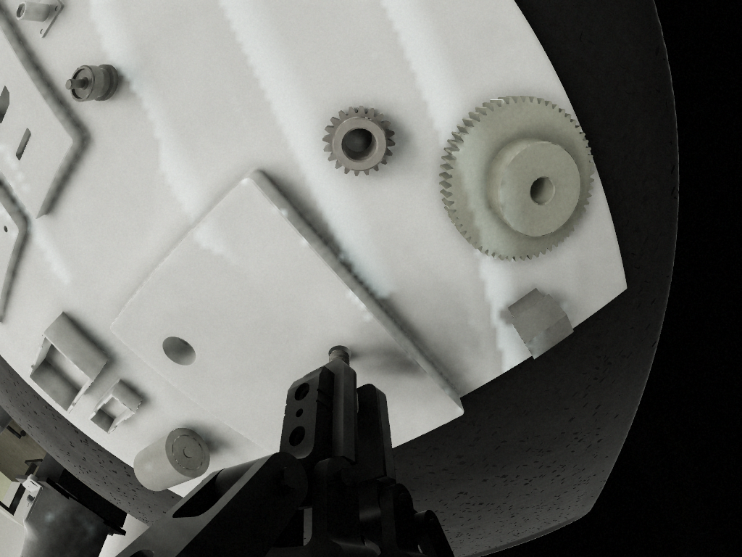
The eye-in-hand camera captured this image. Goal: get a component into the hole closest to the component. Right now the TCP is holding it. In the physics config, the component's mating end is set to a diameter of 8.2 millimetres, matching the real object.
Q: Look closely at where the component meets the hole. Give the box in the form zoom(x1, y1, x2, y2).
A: zoom(280, 290, 380, 390)
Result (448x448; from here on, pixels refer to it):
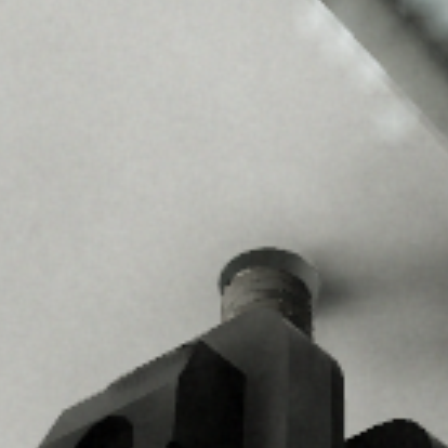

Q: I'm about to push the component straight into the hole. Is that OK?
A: Yes. It's lined up and straight, so guide it straight in.

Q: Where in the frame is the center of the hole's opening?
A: [269, 286]

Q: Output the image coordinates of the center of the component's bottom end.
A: [266, 296]

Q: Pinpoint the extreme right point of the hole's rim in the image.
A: [318, 287]

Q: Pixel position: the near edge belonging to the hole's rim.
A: [269, 249]

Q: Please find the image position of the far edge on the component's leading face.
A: [265, 328]

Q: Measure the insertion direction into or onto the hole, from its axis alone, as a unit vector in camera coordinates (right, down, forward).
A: [-0.06, -0.48, 0.87]

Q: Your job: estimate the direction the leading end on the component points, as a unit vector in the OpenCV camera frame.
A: [-0.08, -0.51, 0.86]

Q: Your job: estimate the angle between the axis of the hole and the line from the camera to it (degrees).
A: 42 degrees

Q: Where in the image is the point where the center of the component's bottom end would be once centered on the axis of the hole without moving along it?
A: [269, 296]

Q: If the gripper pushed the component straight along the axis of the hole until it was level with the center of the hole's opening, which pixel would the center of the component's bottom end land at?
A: [266, 286]

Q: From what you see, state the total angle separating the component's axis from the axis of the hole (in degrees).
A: 2 degrees
